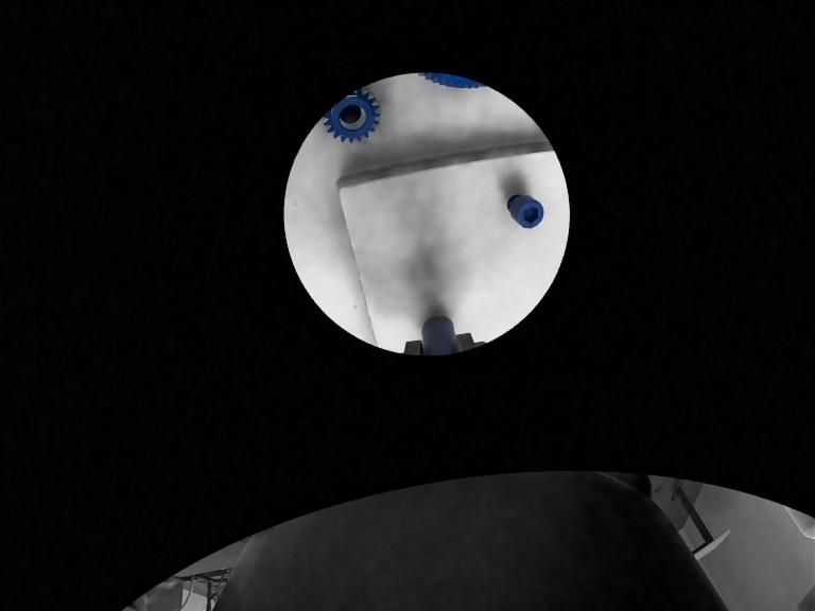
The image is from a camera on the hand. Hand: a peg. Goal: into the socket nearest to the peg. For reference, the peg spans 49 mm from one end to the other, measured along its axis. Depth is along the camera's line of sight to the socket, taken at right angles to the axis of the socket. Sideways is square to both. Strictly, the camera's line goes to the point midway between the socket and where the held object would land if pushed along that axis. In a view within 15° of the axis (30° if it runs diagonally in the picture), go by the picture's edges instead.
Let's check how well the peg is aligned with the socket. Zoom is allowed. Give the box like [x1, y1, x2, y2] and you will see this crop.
[370, 280, 480, 390]
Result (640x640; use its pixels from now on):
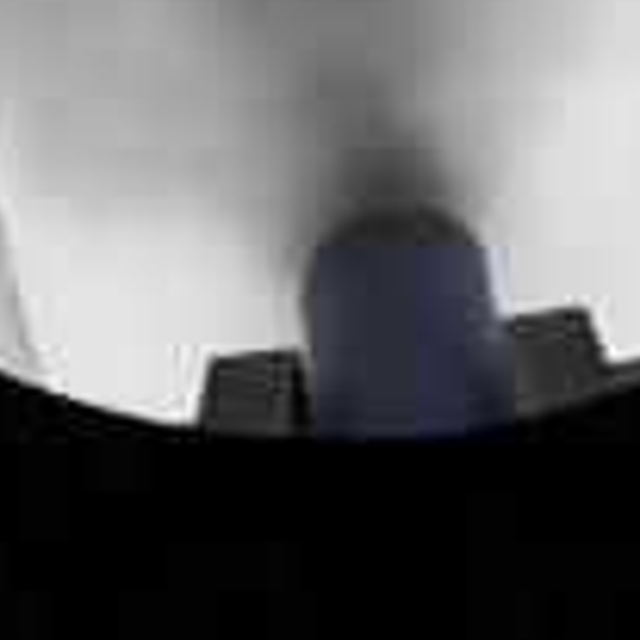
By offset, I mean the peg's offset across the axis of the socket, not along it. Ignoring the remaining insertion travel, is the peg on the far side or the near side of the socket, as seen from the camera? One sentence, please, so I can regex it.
It is on the near side.
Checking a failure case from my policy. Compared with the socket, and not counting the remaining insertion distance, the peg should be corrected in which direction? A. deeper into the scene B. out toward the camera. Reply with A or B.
A
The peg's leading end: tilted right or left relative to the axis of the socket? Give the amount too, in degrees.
Right, 8°
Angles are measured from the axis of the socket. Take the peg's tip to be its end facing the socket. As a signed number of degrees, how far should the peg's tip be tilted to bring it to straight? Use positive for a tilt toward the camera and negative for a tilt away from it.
+10°
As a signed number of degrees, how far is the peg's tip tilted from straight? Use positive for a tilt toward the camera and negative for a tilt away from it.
-10°
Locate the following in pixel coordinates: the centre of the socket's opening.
(395, 290)
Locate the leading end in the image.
(395, 290)
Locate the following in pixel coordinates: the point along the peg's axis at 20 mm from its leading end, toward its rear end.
(410, 421)
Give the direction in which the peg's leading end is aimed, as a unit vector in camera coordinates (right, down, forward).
[0.01, -0.45, 0.89]
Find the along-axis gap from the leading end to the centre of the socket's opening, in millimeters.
2.7 mm
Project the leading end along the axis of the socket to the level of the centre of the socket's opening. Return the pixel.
(388, 272)
